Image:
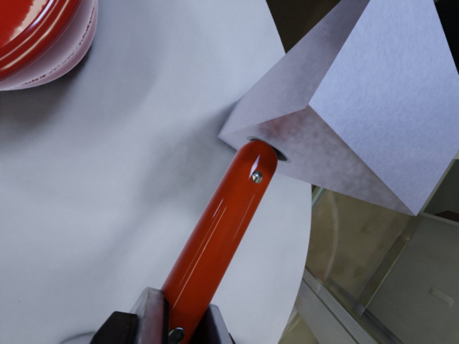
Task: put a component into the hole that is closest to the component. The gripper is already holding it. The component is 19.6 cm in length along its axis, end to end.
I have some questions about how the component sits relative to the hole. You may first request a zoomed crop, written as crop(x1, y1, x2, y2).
crop(110, 40, 390, 320)
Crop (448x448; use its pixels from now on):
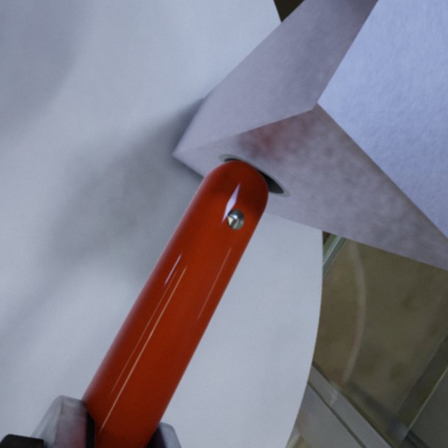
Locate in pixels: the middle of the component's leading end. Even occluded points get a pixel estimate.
(247,169)
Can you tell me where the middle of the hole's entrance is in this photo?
(253,176)
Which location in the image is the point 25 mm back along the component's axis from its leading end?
(204,248)
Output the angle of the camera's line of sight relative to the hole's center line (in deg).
75
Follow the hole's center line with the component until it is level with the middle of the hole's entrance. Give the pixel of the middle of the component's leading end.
(253,159)
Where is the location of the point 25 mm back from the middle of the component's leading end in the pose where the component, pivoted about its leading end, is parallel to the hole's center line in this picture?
(201,246)
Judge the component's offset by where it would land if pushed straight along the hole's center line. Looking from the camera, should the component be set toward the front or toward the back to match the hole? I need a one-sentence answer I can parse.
It should be set toward the back.
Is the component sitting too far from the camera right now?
No
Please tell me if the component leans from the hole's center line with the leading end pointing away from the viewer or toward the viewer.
away
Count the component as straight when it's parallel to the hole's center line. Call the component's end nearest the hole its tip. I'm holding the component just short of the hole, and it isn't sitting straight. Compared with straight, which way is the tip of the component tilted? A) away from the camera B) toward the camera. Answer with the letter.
A
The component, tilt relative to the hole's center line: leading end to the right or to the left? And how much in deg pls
3° left
